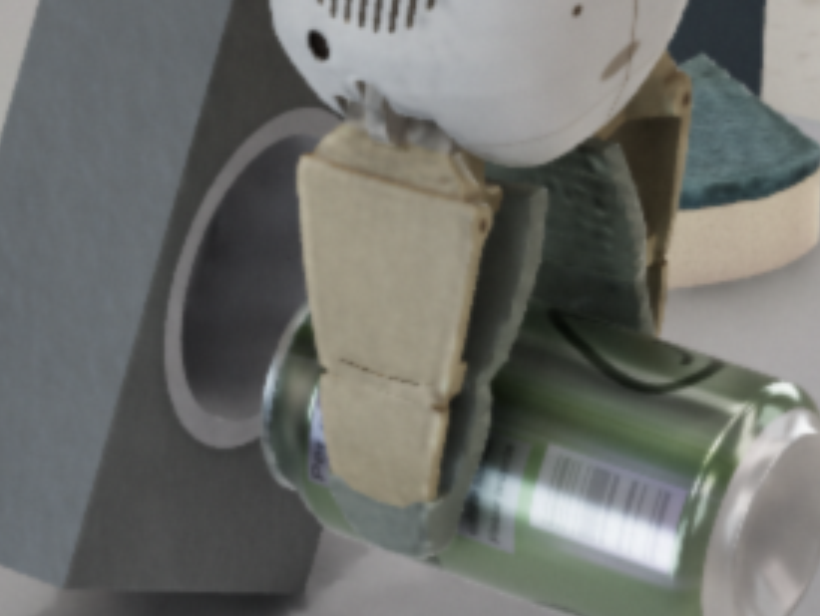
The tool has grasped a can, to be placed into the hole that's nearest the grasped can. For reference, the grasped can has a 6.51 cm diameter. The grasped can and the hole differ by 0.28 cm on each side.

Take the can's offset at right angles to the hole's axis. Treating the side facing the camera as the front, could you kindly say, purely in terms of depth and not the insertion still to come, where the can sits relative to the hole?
In front of it
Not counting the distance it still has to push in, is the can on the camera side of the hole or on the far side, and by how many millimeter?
On the camera side, 16.1 mm.
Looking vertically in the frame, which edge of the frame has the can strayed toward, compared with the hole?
The bottom edge
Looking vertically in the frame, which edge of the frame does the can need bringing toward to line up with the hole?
The top edge
